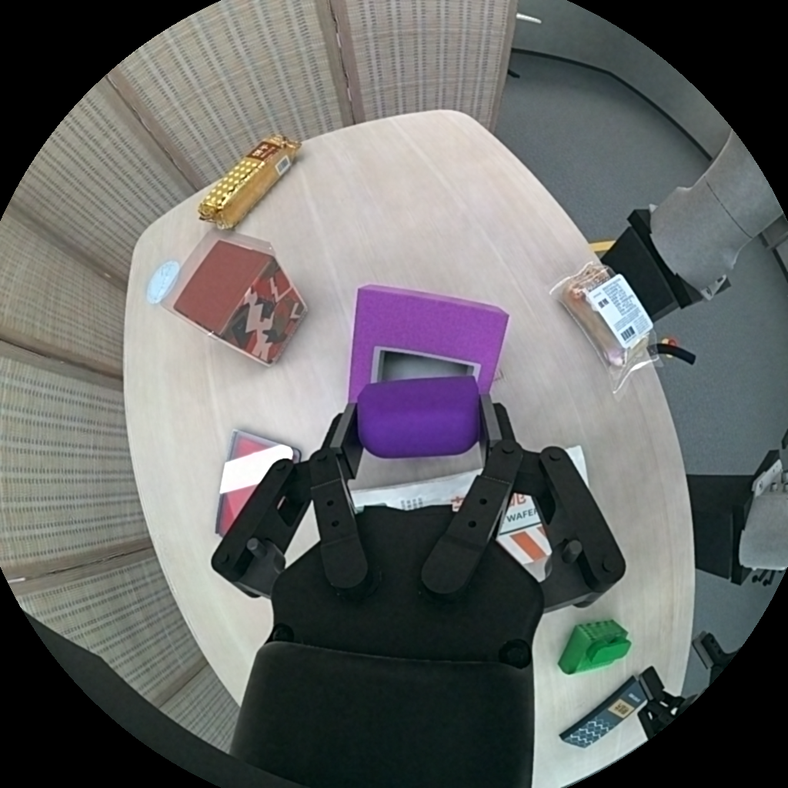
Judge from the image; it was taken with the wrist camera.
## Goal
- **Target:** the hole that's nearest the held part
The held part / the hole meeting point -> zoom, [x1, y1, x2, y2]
[340, 260, 520, 440]
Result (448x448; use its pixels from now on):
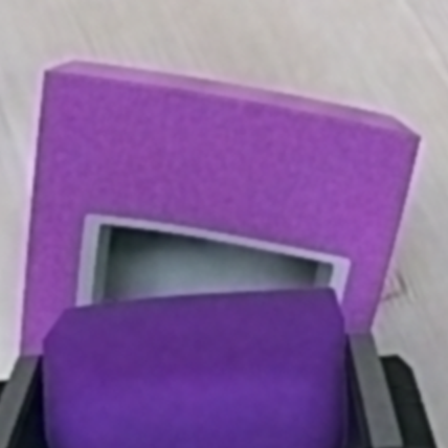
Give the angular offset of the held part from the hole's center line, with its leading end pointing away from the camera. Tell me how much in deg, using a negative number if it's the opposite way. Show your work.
Leading end at (203, 355)
30 mm back along its center line: (195, 418)
If it were straight, that would be at (195, 424)
The difference has a component of 5.3 px closer to the camera
At about 4.31 px/mm, that's 5.3 / 4.31 = 1.2 mm
Its back end leans asin(1.2 / 30) = 2° that way, so its leading end points farther from the camera
Answer: 2
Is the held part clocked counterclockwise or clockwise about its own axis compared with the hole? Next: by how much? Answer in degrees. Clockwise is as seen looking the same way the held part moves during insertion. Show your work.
Across its leading end, its midline runs from (73, 363) to (337, 346)
Matched to the hole, that would run from (72, 331) to (333, 379)
So it's rolled about 15° counterclockwise
Answer: 15° counterclockwise
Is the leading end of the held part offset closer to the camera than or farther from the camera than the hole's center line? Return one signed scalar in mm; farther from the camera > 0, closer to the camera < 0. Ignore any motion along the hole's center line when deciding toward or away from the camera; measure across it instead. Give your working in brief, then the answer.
Leading end at (203, 355), hole at (208, 297)
Gap along the axis ≈ 36.8 mm
Pushed straight in, it lands at (209, 295)
Its miss has a component of 1.6 px closer to the camera
Scale that way ≈ 3.33 px/mm
Offset = 1.6 / 3.33 = 0.5 mm
Answer: -0.5
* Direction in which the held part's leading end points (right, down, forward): [0.14, -0.38, 0.91]
